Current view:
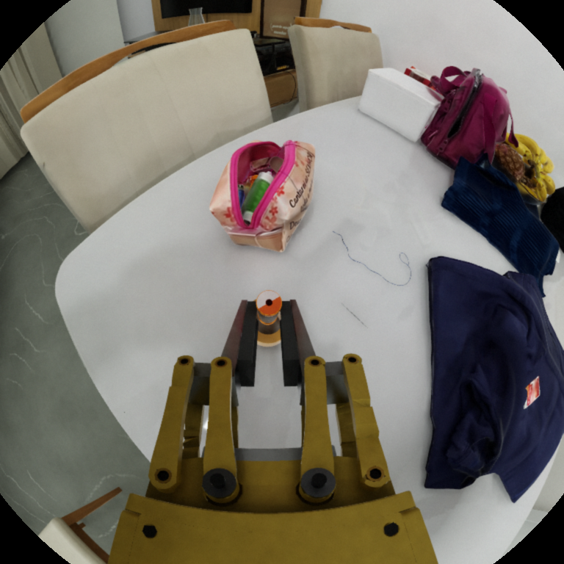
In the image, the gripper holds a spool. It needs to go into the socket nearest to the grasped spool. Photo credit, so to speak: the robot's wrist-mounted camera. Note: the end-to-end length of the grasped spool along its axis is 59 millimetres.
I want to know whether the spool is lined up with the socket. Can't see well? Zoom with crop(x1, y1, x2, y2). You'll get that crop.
crop(220, 260, 320, 360)
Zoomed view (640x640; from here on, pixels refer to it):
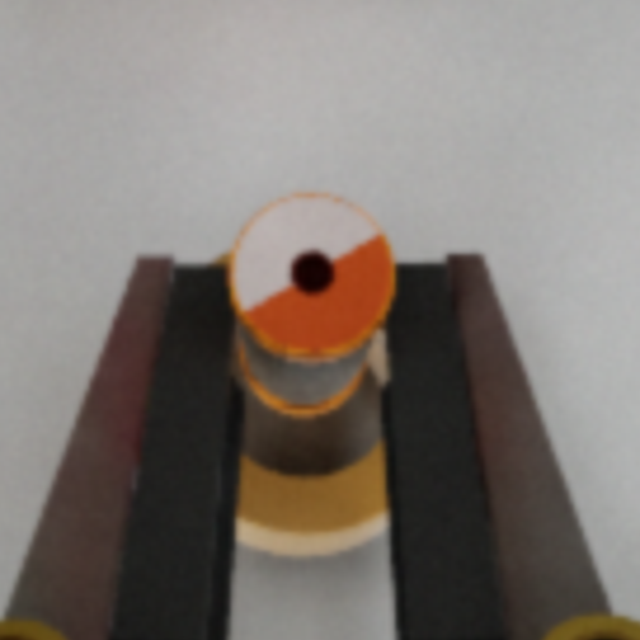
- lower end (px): [303, 354]
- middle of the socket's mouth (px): [302, 380]
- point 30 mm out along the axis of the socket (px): [308, 319]
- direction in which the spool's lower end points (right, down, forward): [-0.07, 0.28, 0.96]

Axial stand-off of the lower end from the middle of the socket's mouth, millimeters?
Can't tell exactly from nearly end-on: about 0 to 15 mm. A side view would settle it.
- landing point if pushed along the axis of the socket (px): [303, 362]
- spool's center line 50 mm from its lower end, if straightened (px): [317, 232]

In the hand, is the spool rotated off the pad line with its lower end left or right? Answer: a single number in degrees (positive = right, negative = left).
-2

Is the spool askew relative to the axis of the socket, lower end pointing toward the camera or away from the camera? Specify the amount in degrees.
away, 7°

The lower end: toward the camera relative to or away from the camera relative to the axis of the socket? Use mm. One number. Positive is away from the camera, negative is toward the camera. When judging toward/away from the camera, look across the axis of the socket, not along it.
2.7

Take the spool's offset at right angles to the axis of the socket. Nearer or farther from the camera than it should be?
farther
